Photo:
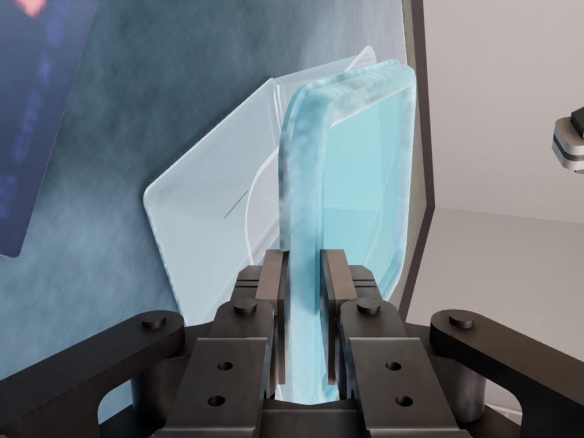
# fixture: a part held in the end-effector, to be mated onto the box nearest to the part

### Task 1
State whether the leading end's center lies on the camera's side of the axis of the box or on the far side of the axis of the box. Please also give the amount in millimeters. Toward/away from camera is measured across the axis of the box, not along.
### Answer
Camera's side, 9.4 mm

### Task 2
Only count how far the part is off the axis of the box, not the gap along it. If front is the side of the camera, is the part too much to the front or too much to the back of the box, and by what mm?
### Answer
Too much to the front, 9.4 mm.

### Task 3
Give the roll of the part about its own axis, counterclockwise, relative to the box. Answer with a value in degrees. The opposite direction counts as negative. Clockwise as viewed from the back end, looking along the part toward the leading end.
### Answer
-16

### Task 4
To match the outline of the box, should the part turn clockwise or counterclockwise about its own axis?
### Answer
Counterclockwise

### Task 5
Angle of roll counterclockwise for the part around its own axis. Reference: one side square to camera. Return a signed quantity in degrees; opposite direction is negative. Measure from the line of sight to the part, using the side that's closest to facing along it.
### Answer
20

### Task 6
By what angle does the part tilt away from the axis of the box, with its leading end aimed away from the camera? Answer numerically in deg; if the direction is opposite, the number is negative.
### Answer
-1

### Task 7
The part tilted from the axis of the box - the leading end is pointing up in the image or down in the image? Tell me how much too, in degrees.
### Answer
0°

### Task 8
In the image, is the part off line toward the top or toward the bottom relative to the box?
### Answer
Toward the top

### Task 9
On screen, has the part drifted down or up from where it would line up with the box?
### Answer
Up
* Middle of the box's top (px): [335, 216]
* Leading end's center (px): [354, 214]
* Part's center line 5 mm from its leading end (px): [366, 215]
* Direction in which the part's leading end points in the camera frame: [-0.92, -0.12, 0.37]
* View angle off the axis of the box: 71°
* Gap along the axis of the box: 11.1 mm
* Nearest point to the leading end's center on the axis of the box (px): [360, 219]
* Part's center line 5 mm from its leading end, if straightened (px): [366, 215]
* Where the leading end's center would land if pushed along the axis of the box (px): [328, 211]
